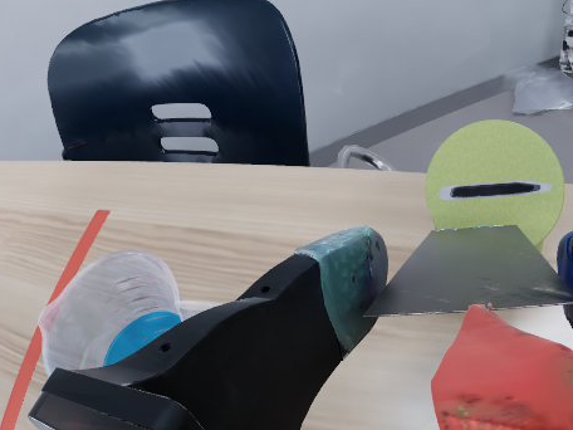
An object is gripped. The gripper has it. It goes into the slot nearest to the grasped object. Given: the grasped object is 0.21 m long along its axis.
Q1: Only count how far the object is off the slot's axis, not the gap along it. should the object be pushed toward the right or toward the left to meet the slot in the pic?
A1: toward the right
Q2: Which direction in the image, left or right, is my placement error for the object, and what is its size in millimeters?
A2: Left, 11.8 mm
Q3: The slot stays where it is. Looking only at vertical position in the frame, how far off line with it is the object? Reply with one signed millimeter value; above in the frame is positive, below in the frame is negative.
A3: -19.5 mm
